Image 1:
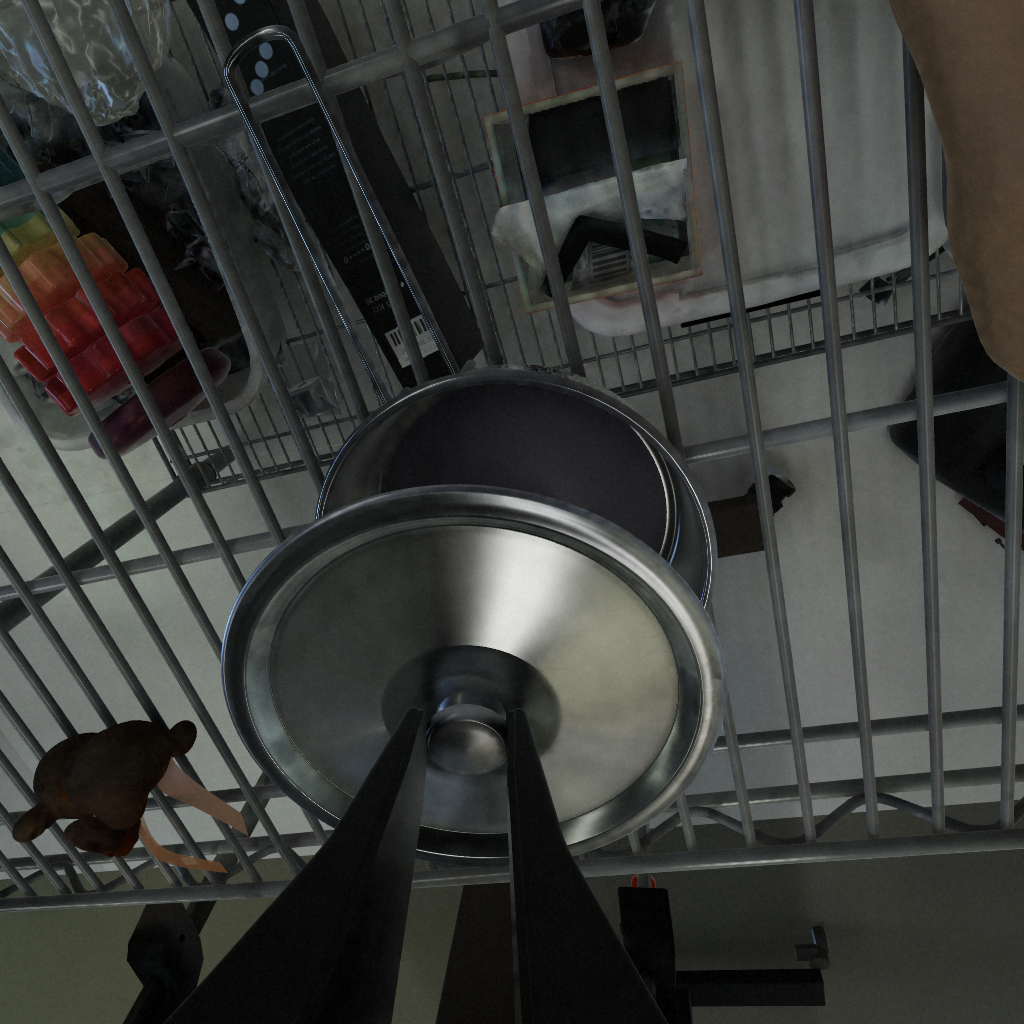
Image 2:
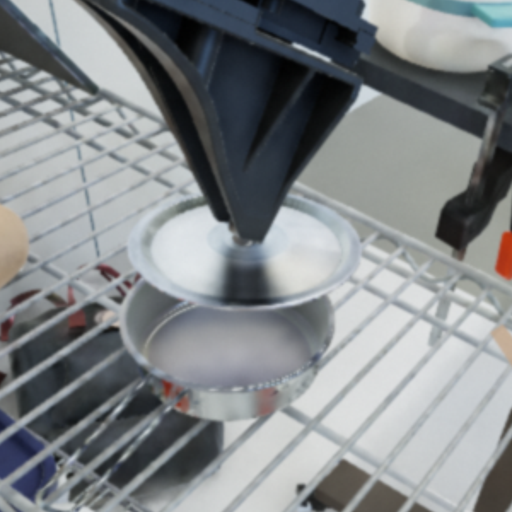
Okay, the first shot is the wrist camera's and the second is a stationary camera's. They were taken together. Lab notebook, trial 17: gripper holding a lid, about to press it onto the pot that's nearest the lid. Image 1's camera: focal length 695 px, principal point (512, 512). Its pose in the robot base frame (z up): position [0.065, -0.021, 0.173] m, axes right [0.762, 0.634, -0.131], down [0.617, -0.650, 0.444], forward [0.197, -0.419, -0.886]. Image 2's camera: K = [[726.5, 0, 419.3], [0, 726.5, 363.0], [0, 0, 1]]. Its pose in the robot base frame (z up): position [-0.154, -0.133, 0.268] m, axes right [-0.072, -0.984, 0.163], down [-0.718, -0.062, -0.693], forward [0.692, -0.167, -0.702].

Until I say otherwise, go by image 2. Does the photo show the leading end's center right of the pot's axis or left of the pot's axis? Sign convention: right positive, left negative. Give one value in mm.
8
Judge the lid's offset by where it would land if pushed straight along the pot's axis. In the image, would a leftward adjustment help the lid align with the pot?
Yes
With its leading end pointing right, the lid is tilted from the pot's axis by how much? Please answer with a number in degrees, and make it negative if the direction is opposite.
1
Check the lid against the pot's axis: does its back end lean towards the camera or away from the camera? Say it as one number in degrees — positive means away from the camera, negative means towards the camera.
6
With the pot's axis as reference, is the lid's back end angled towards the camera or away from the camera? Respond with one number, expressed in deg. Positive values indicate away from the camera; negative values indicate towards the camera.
6
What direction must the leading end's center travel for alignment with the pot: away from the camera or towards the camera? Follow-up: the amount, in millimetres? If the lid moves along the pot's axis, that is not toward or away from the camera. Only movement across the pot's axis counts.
3 mm towards
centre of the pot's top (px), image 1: (508, 571)
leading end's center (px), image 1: (473, 697)
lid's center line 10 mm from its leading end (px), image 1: (468, 735)
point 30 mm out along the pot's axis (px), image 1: (488, 647)
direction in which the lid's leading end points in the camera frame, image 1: [0.04, -0.48, 0.87]
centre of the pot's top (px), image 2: (230, 312)
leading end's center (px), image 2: (248, 248)
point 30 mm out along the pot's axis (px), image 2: (229, 262)
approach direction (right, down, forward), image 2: [-0.16, 0.69, 0.70]
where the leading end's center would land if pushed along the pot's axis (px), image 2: (248, 308)
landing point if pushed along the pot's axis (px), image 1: (499, 599)
